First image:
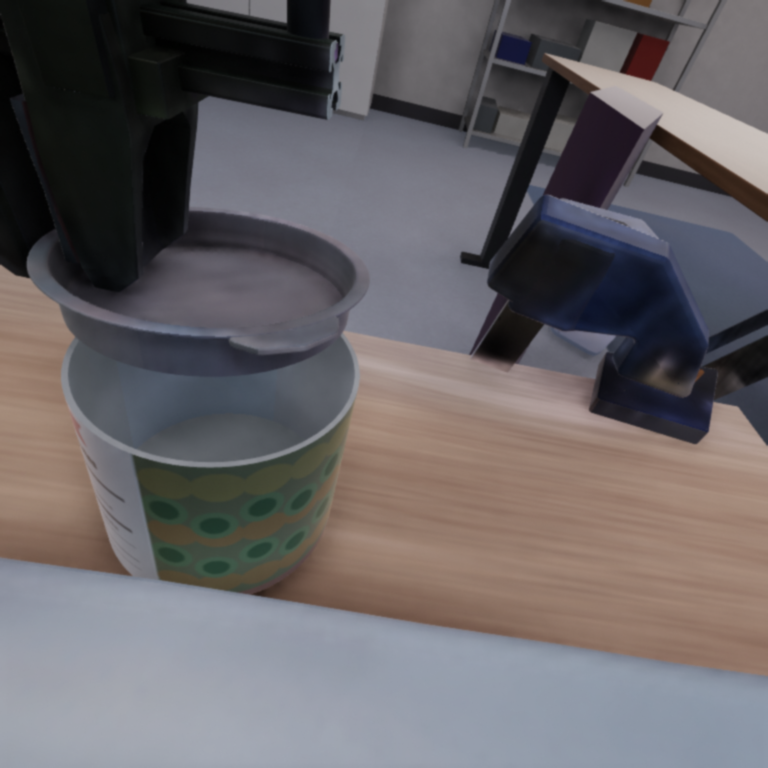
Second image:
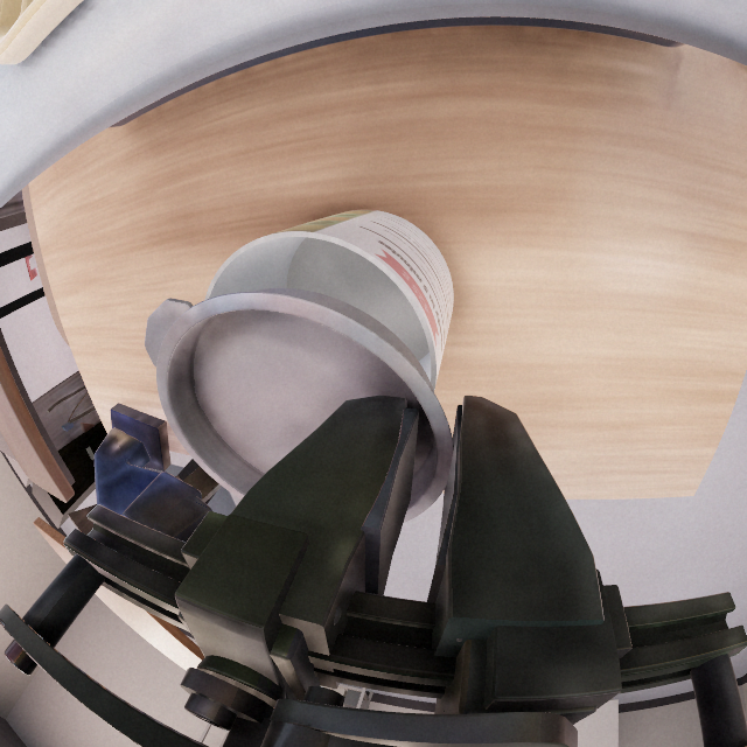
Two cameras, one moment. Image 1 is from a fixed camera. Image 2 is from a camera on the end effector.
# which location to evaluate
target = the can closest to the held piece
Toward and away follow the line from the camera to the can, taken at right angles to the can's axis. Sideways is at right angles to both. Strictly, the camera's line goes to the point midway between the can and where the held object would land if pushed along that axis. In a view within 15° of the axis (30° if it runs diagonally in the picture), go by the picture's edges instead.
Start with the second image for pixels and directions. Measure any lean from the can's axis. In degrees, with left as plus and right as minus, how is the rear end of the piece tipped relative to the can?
-6°
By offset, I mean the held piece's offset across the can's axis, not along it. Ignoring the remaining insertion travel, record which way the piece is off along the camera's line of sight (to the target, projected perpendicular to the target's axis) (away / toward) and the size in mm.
Away, 2.6 mm
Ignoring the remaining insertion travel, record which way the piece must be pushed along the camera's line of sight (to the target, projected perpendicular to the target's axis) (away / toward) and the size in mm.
Toward, 2.6 mm
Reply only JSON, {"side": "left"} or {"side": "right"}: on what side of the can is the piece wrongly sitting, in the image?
{"side": "right"}
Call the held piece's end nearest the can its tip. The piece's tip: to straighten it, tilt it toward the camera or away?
Away, by 3°.
